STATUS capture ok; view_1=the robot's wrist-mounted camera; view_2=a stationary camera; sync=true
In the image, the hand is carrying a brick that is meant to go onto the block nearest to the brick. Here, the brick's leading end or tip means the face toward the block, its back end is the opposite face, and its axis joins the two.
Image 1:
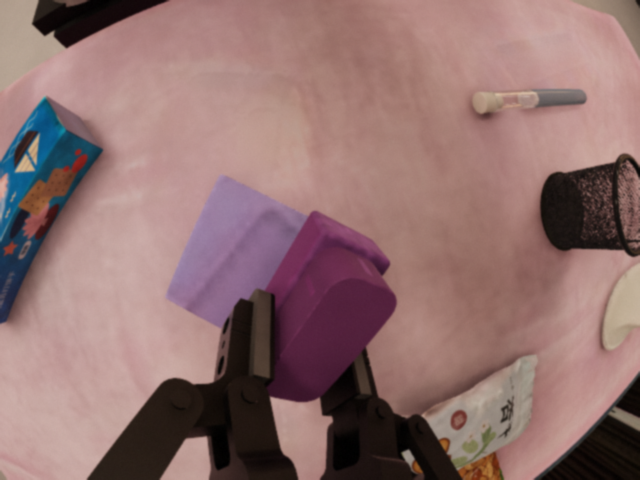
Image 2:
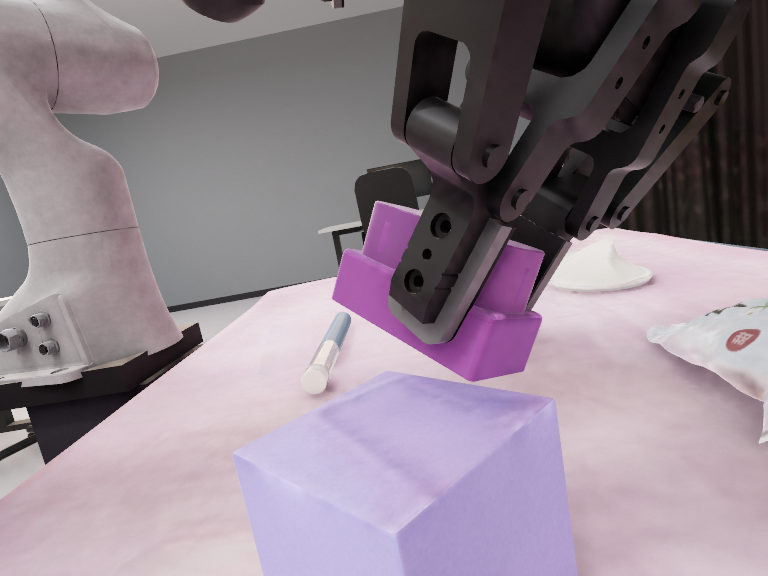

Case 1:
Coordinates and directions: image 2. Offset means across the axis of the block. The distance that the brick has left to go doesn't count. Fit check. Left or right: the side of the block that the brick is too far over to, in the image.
Right

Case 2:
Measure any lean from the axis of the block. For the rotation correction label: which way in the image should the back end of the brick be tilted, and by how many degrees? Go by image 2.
Left, 26°

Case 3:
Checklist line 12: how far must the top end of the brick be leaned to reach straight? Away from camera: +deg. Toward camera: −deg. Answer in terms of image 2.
4°

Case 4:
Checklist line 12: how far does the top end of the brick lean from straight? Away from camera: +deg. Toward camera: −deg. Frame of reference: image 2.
-4°

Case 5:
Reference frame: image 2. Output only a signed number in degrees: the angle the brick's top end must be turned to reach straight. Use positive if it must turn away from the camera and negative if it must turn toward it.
4

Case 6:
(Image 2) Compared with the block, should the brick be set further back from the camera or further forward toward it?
Further forward
